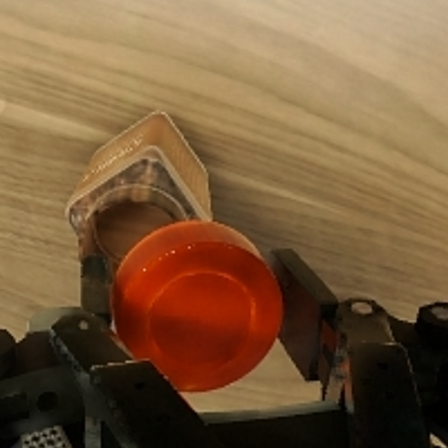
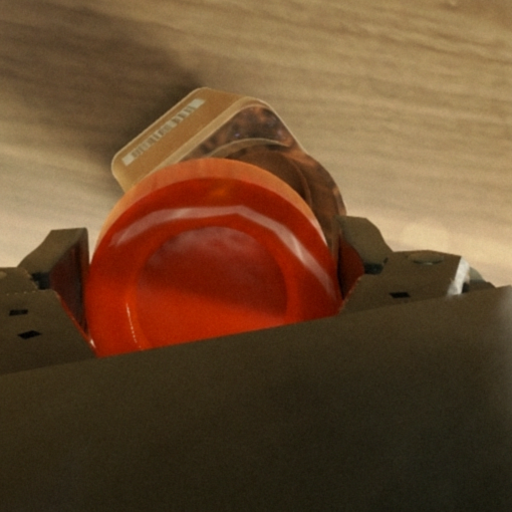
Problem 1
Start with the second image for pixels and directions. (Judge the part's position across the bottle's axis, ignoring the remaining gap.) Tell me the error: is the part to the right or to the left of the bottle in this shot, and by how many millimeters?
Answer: To the left, 18.7 millimeters

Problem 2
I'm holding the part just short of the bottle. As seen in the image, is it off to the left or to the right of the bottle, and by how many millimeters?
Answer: To the left, 18.7 mm

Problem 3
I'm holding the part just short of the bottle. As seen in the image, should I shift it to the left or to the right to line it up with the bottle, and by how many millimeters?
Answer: To the right, 18.7 mm

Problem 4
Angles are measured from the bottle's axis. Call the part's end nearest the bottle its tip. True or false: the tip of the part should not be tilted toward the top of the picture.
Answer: True

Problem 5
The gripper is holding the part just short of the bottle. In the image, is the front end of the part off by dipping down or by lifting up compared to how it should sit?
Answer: up

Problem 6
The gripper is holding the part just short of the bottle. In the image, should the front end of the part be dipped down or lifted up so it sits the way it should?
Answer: down

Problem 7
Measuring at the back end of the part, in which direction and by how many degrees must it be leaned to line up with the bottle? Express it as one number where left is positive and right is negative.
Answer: -10°

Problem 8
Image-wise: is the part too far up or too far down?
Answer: Too far down

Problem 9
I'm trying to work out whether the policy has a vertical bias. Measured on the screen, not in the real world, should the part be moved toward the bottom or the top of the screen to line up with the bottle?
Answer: Top

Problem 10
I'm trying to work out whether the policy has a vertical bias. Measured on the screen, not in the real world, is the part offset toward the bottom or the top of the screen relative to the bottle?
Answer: Bottom
